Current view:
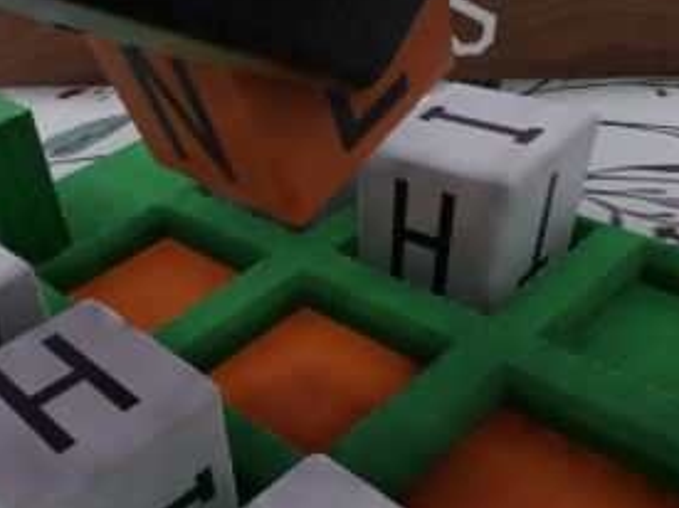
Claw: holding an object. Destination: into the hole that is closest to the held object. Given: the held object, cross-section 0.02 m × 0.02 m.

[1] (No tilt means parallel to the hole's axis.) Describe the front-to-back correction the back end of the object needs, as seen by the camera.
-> Leaning away from the camera

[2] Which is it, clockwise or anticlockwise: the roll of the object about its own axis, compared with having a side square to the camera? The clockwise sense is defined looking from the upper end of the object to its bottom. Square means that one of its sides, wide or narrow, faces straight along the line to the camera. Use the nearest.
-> Anticlockwise

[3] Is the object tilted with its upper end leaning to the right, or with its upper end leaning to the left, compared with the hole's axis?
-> Left

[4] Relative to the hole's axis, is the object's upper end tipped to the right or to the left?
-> Left

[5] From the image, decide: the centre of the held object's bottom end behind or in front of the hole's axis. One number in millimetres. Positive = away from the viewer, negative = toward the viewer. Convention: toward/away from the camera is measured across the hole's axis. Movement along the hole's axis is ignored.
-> 0.1

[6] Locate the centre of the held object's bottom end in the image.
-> (297, 121)

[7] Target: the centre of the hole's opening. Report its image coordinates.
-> (307, 350)

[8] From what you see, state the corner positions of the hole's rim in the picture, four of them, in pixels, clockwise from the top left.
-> (165, 360), (302, 269), (456, 340), (313, 458)

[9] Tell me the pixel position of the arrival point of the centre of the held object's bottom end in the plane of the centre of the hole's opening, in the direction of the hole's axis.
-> (308, 350)

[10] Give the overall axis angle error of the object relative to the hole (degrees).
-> 19 deg
